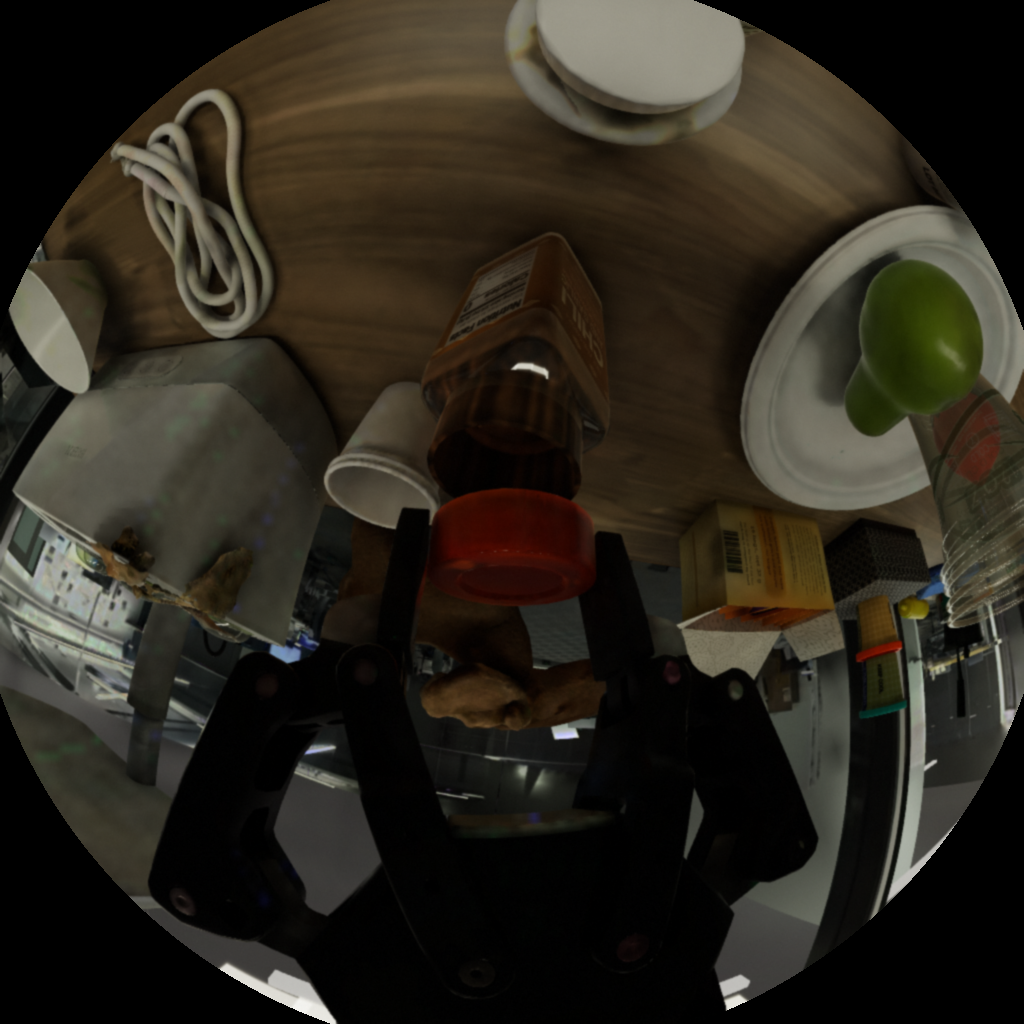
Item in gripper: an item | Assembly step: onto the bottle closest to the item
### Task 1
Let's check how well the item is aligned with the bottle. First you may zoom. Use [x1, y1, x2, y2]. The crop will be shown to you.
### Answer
[300, 370, 580, 650]
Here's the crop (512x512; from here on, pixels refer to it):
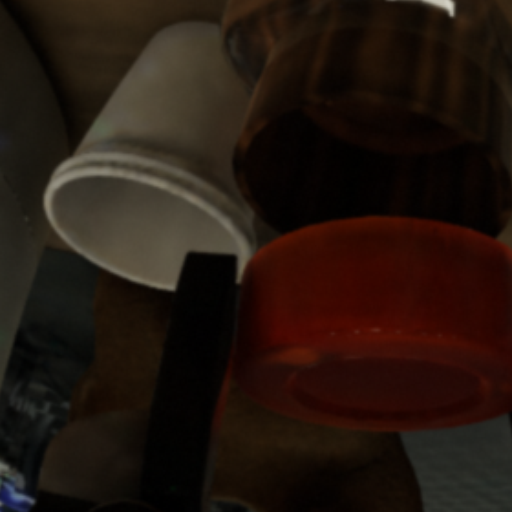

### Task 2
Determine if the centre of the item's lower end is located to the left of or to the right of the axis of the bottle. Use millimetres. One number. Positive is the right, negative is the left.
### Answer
4.8

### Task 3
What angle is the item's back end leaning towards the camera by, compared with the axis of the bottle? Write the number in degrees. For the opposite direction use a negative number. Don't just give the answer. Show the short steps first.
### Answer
If it were straight, the item would be seen about 62° from end-on
It's seen about 64° from end-on
Its back end leans 64 - 62 = 2° further from the camera, so its leading end points nearer to the camera
So: -2

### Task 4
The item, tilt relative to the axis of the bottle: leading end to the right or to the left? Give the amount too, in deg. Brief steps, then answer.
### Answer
Leading end at (389, 296)
10 mm back along its center line: (388, 358)
If it were straight, that would be at (380, 357)
The difference has a component of 8.3 px to the right
At about 6.99 px/mm, that's 8.3 / 6.99 = 1.2 mm
Its back end leans asin(1.2 / 10) = 7° that way, so its leading end points to the left
So: left, 7°

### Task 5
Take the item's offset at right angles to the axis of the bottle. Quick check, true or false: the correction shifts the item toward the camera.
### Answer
True

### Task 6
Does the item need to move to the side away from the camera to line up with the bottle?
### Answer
No

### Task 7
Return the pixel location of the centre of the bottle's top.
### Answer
(371, 193)

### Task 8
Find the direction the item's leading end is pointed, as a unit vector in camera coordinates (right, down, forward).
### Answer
[0.02, -0.87, 0.49]

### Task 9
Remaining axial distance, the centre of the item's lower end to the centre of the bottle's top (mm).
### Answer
4.7 mm

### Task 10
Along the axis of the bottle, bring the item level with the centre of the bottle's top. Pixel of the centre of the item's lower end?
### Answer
(393, 269)
